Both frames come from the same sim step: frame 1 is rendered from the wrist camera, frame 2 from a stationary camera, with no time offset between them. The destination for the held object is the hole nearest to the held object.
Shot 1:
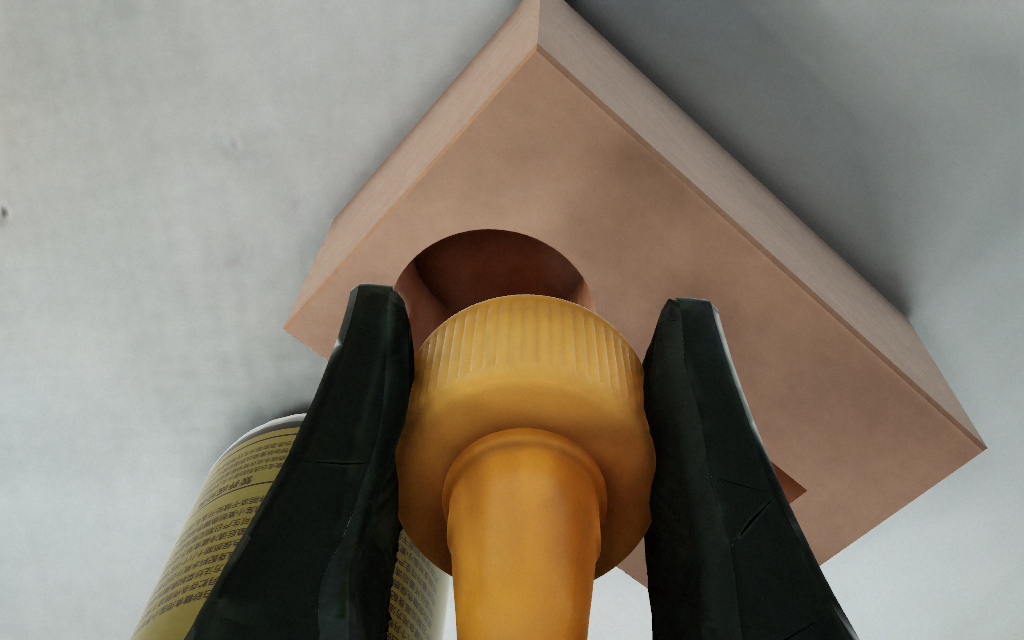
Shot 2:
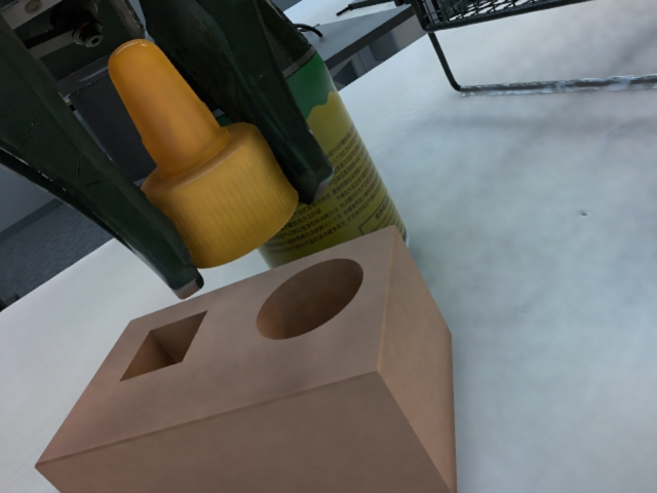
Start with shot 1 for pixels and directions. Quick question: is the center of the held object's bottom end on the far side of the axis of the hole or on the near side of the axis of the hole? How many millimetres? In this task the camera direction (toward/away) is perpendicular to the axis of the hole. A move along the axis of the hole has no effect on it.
5 mm to the near side

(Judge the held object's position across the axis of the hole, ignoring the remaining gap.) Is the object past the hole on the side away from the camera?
No

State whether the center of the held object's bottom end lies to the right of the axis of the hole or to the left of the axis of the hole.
Right

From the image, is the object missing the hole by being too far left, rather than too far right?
No

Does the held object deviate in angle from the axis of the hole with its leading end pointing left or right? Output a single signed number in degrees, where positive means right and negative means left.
-1

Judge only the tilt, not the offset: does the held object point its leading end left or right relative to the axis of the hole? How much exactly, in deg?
1 degree left

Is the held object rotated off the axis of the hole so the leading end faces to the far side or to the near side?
Far side
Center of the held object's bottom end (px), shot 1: (526, 403)
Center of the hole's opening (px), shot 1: (492, 324)
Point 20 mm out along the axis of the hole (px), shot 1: (484, 396)
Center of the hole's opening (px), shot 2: (308, 296)
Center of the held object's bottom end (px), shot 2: (241, 226)
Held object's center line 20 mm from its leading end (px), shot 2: (194, 155)
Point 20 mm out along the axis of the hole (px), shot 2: (271, 236)
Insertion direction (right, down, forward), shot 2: [0.46, 0.78, 0.42]
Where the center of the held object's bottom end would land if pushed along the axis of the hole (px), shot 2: (299, 316)
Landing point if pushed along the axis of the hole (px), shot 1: (531, 296)

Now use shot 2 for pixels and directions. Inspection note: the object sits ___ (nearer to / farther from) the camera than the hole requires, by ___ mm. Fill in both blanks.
Nearer to, 6 mm
